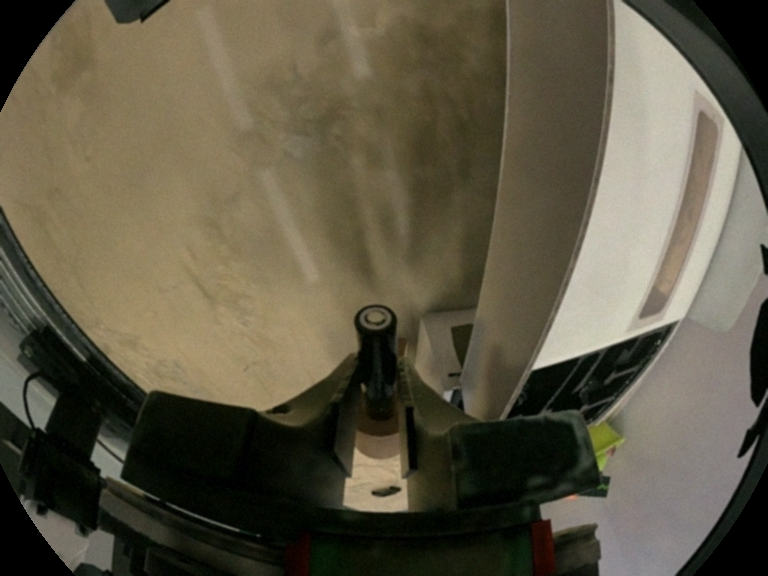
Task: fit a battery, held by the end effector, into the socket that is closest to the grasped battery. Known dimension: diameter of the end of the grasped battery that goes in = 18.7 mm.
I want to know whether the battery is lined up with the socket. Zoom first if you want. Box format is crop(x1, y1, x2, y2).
crop(290, 290, 430, 430)
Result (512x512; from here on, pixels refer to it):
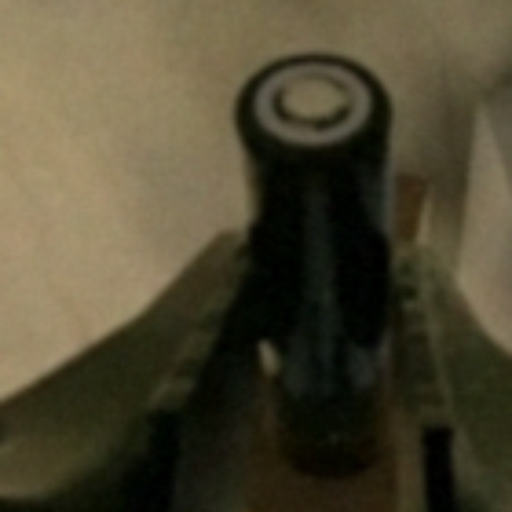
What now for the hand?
It's lined up and straight, so push it straight in.
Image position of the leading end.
(328, 398)
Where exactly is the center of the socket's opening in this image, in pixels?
(330, 420)
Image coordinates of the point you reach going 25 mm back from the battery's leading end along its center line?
(323, 308)
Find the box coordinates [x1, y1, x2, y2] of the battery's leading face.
[270, 350, 386, 448]
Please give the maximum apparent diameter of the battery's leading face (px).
116
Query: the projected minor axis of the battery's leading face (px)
97
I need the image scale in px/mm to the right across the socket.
6.2
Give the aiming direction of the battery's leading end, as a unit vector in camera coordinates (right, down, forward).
[0.01, 0.79, 0.61]
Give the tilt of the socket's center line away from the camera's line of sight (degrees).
30
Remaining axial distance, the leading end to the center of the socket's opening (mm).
6.3 mm
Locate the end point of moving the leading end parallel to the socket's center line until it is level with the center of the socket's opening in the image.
(328, 417)
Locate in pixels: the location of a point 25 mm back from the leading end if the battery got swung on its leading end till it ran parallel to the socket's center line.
(326, 308)
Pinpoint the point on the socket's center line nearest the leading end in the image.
(329, 401)
